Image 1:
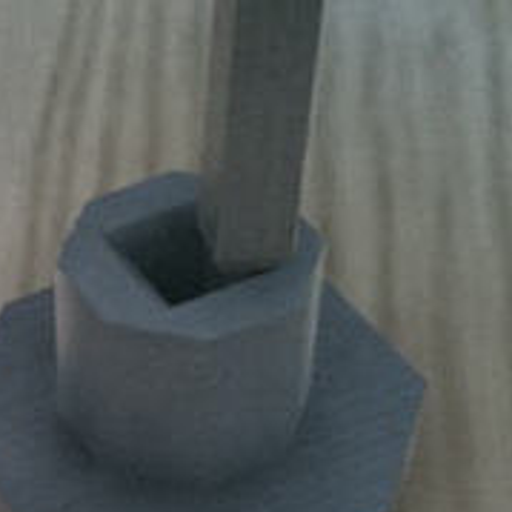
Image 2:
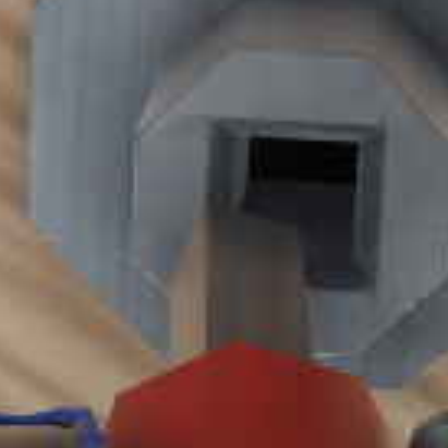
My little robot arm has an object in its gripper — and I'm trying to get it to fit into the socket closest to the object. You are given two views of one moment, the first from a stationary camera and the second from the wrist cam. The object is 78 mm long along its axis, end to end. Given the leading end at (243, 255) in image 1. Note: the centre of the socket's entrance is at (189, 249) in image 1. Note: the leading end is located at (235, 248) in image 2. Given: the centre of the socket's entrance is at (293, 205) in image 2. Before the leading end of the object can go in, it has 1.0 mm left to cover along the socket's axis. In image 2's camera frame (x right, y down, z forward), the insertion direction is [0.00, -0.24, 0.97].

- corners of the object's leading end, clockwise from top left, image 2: (205, 192), (296, 220), (264, 302), (174, 275)
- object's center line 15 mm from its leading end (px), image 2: (239, 340)
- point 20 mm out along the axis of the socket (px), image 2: (280, 300)
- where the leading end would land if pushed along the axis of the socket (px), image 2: (235, 243)
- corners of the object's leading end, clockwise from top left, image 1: (197, 239), (270, 231), (290, 271), (214, 279)
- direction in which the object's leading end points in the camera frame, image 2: [-0.09, -0.33, 0.94]
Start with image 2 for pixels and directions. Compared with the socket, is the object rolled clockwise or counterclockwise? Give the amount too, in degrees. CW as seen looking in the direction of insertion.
clockwise, 17°
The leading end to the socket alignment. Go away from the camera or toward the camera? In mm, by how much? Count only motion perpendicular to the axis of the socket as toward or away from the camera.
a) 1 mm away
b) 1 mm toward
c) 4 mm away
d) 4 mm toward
d
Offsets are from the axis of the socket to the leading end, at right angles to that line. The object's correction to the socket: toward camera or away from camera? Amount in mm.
Toward camera, 4 mm.
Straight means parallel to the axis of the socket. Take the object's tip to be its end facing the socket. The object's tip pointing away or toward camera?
toward
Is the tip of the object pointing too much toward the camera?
Yes
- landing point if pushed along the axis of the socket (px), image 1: (242, 263)
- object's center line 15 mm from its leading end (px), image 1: (256, 113)
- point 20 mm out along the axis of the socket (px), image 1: (197, 75)
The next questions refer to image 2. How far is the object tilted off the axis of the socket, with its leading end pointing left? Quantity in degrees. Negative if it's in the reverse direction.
6
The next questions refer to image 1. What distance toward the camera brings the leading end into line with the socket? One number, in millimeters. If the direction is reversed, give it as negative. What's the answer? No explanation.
-2
